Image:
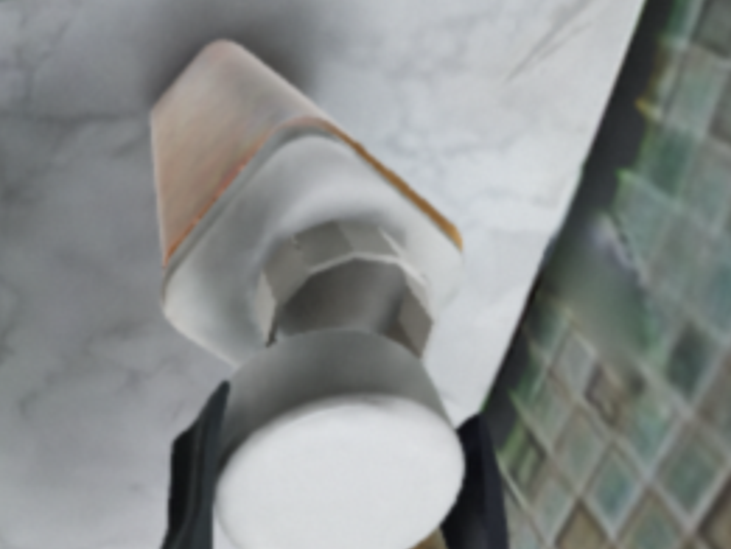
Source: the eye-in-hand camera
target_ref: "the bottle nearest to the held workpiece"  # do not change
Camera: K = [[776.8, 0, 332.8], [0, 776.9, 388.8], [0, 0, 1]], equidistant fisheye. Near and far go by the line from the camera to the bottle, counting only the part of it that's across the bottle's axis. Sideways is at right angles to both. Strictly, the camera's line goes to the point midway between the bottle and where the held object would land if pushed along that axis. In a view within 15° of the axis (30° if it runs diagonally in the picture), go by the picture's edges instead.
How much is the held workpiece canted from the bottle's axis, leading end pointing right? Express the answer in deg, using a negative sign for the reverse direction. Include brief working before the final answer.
Leading end at (322, 422)
20 mm back along its center line: (343, 500)
If it were straight, that would be at (350, 494)
The difference has a component of 8.8 px left
At about 6.14 px/mm, that's 8.8 / 6.14 = 1.4 mm
Its back end leans asin(1.4 / 20) = 4° that way, so its leading end points right
Answer: 4
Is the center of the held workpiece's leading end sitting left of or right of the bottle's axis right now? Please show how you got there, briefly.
Leading end at (322, 422), bottle at (355, 333)
Gap along the axis ≈ 23.1 mm
Pushed straight on, it lands at (296, 356)
Its miss has a component of 62.7 px left
Scale that way ≈ 4.86 px/mm
Offset = 62.7 / 4.86 = 12.9 mm
Answer: Left
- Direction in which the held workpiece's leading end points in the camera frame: [-0.19, -0.61, 0.77]
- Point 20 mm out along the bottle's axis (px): (383, 387)
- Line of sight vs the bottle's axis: 34°
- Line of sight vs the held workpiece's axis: 42°
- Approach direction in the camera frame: [-0.24, -0.55, 0.80]
